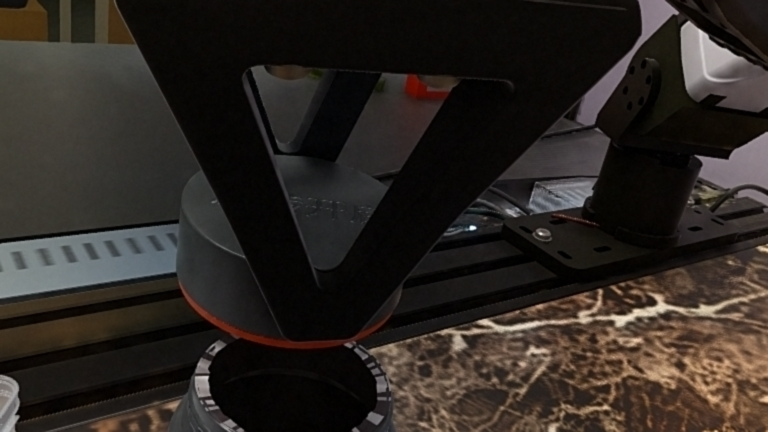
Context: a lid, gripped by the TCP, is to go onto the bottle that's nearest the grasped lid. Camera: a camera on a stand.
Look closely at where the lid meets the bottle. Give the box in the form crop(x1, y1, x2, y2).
crop(100, 2, 530, 432)
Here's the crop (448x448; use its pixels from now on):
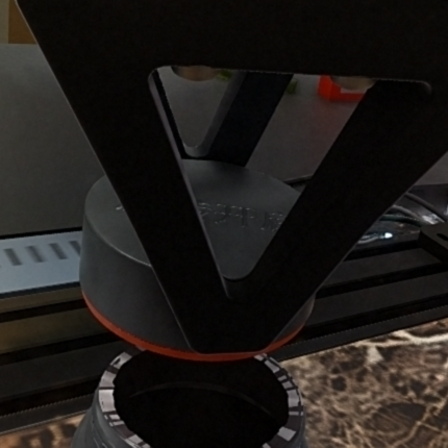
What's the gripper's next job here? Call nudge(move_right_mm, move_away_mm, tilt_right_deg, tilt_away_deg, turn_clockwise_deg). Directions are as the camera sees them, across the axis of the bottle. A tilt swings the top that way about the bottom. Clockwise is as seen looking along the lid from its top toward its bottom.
nudge(4.5, -14.5, -1, 5, 0)
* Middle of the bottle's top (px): (203, 392)
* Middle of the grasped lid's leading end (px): (198, 286)
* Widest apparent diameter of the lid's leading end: 229 px
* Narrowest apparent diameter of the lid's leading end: 132 px
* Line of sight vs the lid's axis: 55°
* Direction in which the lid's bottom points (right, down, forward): [-0.20, 0.85, 0.48]
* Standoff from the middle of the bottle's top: 17.1 mm
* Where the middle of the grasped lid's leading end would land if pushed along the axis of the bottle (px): (189, 350)
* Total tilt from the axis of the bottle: 5°
